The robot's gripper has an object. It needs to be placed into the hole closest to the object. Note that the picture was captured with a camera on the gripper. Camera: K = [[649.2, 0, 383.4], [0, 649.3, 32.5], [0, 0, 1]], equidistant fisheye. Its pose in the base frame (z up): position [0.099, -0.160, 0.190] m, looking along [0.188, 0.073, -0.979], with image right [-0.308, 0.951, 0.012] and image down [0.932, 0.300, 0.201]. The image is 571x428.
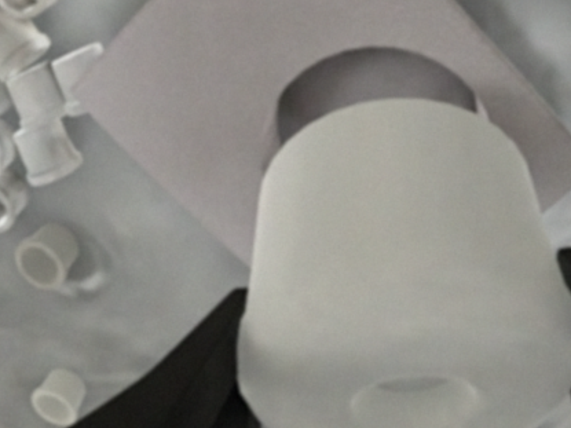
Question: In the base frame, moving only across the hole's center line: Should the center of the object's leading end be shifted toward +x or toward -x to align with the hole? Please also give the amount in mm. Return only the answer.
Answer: +x, 2 mm

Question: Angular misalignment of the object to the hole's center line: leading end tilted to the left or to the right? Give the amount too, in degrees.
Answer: left, 1 degree

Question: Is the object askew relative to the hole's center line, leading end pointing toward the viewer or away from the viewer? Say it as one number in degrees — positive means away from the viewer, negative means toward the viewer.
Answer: -15

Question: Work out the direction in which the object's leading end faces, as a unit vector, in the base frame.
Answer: [-0.24, -0.11, -0.96]

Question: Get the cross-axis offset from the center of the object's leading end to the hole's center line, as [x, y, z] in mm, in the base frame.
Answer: [1.6, -3.8, 0.0]

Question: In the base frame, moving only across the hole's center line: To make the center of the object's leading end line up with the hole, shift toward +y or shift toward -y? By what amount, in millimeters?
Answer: -y, 4 mm

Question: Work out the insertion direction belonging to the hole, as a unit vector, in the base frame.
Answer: [0.00, 0.00, -1.00]

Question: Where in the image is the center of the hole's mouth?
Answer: [377, 161]

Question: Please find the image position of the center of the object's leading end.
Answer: [397, 212]

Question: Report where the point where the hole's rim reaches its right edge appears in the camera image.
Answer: [494, 155]

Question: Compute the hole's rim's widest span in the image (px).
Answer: 235 px

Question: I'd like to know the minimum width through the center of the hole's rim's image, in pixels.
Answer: 214 px

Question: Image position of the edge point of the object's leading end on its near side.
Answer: [395, 97]

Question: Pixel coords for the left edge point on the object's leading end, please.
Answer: [261, 217]

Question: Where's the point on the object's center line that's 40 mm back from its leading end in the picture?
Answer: [411, 371]

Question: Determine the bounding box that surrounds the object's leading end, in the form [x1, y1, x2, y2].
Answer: [260, 97, 531, 298]

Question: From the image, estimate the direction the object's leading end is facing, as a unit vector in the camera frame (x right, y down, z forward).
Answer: [-0.04, -0.45, 0.89]

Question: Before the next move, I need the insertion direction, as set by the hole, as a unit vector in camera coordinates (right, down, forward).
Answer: [-0.01, -0.20, 0.98]

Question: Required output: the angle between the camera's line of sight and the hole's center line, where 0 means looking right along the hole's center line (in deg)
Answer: 23 degrees

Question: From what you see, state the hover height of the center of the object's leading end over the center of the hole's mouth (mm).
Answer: 29 mm

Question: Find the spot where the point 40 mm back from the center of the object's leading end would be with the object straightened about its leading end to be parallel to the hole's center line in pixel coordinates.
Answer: [405, 328]

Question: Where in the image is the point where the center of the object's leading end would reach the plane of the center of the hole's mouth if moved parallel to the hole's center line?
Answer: [393, 159]

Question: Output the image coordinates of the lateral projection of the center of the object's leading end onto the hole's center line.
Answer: [377, 214]
